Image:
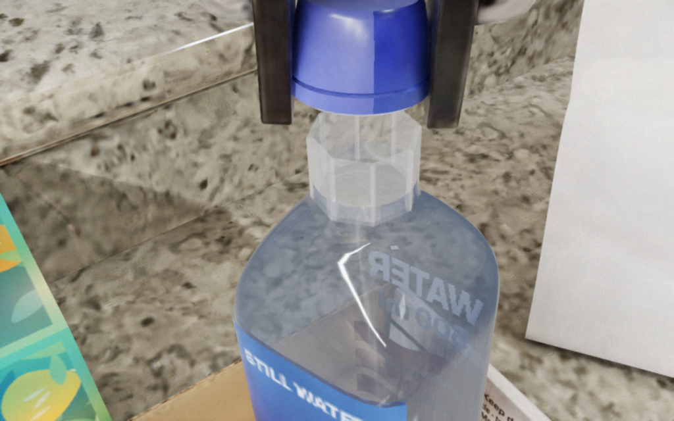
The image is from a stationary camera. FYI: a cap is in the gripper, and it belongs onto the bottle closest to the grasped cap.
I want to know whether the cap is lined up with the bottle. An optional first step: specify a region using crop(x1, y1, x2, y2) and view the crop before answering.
crop(200, 0, 480, 280)
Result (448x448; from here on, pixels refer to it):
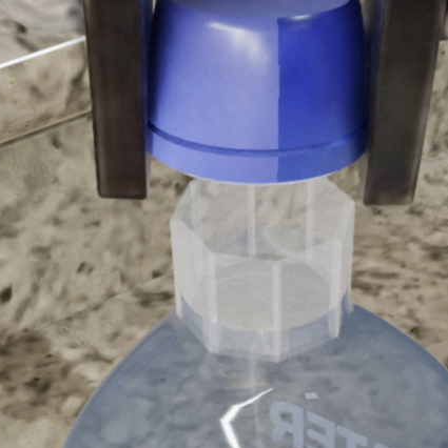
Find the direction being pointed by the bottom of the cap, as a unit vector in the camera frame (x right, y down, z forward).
[0.00, 0.85, 0.52]
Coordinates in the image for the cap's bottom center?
(255, 143)
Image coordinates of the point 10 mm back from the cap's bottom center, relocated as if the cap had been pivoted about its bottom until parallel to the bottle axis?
(254, 80)
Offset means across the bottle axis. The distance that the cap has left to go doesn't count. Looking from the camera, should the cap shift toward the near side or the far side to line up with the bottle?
Near side
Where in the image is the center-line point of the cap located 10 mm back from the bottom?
(256, 75)
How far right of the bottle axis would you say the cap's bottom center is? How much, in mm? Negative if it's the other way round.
-1.1
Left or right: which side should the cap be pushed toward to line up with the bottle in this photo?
right
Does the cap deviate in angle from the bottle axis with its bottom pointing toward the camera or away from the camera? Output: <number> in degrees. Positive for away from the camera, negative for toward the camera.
-10
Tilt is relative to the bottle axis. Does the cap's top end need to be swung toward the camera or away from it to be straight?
The top end needs to be swung toward the camera.
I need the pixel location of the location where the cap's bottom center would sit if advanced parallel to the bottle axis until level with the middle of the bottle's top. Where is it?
(255, 182)
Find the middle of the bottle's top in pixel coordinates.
(263, 211)
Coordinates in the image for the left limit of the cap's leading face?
(143, 142)
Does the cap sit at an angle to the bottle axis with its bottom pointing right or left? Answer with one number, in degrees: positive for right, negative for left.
-2
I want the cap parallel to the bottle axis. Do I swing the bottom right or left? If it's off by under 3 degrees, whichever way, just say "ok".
ok
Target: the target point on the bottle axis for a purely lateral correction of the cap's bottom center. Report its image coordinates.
(262, 172)
